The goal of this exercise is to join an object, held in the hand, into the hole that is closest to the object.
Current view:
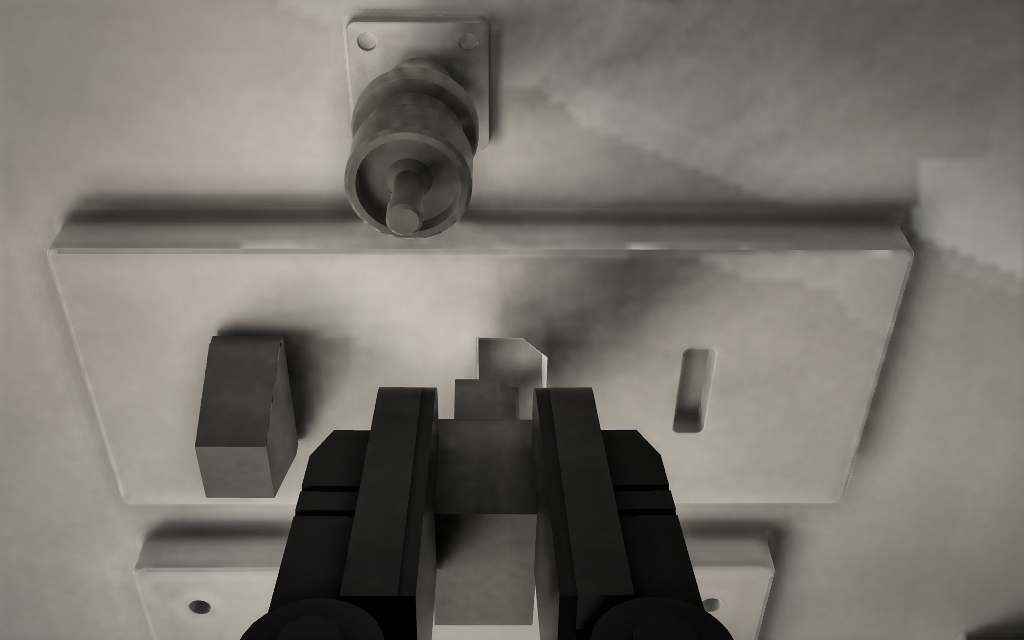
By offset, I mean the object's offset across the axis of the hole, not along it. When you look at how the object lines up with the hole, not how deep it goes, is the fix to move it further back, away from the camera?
Yes
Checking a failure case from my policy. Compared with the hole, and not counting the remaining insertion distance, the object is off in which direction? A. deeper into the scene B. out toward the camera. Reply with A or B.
B
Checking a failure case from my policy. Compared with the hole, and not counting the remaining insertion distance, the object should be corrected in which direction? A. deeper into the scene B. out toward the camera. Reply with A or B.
A
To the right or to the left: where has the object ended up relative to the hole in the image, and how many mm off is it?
To the left, 3.9 mm
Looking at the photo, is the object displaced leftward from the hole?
Yes
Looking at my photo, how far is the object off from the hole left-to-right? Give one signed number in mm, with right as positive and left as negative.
-3.9 mm
